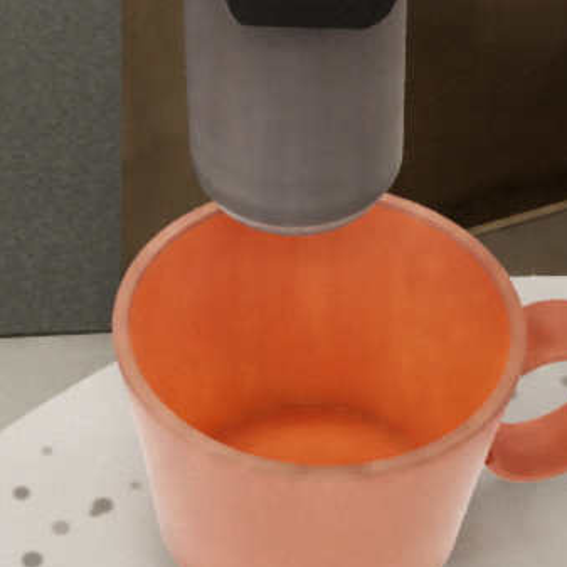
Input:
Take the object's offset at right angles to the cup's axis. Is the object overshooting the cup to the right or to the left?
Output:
left
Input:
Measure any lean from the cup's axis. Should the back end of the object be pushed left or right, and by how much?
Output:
Right, 3°
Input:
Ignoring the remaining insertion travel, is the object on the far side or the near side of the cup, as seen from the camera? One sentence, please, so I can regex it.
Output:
It is on the near side.
